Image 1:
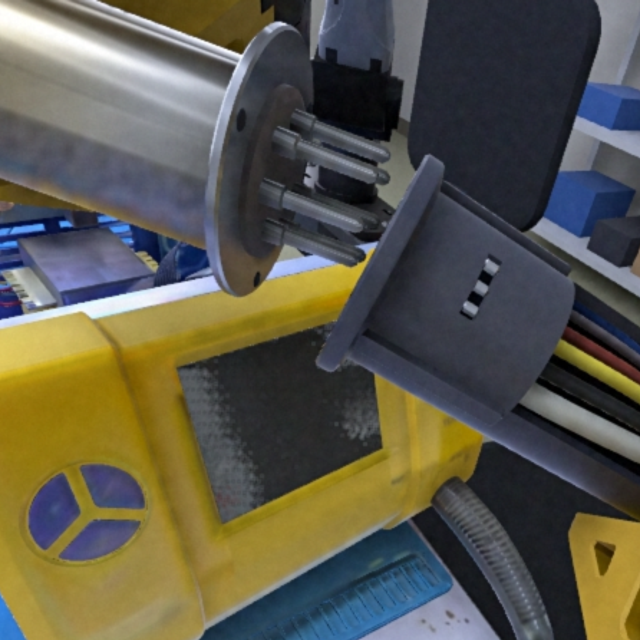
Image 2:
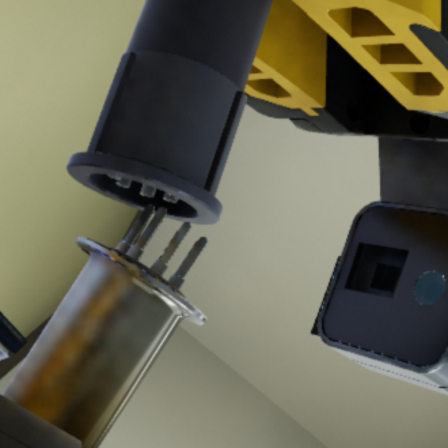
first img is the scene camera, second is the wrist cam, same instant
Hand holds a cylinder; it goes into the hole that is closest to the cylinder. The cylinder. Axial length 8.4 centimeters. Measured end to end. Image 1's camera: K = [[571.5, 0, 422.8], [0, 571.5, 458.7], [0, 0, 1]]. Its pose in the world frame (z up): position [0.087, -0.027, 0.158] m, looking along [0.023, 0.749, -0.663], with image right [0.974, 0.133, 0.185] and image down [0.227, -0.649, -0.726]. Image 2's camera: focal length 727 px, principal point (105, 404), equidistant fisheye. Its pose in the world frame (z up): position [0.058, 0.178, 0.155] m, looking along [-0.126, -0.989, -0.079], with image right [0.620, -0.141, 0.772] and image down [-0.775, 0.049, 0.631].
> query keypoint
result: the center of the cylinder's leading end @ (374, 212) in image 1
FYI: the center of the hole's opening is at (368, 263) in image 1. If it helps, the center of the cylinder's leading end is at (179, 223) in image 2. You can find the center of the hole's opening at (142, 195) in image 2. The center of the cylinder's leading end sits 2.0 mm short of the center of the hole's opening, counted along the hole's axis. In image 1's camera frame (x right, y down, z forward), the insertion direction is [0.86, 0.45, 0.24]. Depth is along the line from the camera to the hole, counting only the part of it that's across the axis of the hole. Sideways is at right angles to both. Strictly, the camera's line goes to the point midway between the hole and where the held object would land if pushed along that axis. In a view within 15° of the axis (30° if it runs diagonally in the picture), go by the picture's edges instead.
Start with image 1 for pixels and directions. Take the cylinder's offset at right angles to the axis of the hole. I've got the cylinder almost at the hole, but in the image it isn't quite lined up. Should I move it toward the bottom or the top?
bottom

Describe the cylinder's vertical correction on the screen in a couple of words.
Move it down
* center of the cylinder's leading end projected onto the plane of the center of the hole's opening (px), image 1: (389, 222)
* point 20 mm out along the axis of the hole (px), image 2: (106, 296)

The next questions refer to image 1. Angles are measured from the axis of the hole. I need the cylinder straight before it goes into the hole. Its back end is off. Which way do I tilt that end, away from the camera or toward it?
Toward the camera.

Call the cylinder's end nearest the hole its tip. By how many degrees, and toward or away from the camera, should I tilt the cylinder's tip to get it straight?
7 degrees, away from the camera.

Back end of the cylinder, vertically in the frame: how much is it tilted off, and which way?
12°, down

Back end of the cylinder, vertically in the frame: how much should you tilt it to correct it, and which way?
12°, up
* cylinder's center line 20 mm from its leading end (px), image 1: (208, 152)
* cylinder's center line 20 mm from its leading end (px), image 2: (121, 311)

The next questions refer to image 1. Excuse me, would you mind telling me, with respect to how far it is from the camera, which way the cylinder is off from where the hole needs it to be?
Too near the camera

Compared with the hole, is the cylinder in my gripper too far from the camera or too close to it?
It's too close to the camera.
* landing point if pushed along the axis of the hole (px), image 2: (182, 213)
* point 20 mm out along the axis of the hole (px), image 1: (225, 175)

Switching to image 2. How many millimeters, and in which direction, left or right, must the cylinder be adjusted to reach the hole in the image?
8.2 mm, left
